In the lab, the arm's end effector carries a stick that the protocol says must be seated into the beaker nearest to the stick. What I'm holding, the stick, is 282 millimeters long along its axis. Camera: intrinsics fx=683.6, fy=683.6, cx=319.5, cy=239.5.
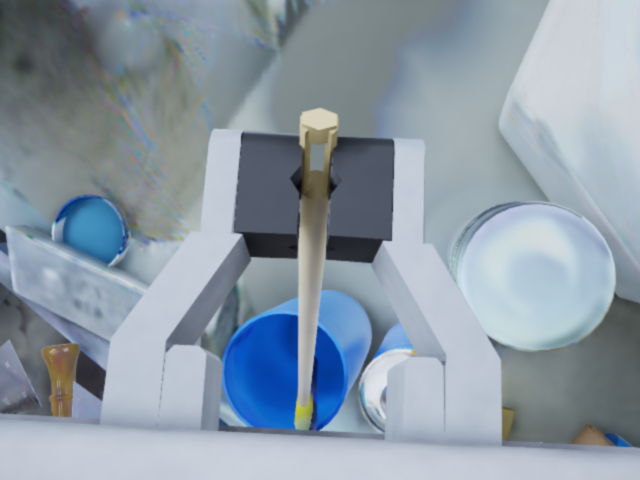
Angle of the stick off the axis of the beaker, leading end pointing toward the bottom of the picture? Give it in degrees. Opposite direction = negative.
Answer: 23
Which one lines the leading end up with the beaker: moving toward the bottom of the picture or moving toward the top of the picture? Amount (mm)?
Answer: 8.8 mm up
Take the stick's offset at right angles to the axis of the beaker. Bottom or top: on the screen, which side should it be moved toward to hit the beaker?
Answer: top
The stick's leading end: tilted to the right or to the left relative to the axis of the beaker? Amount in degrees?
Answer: 11° left
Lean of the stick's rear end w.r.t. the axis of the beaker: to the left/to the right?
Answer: Right
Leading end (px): [303, 401]
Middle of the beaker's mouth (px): [283, 375]
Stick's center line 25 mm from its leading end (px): [304, 394]
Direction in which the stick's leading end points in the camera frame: [-0.03, 0.37, 0.93]
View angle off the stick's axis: 8°
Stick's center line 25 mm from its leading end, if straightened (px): [293, 414]
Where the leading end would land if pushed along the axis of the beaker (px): [311, 391]
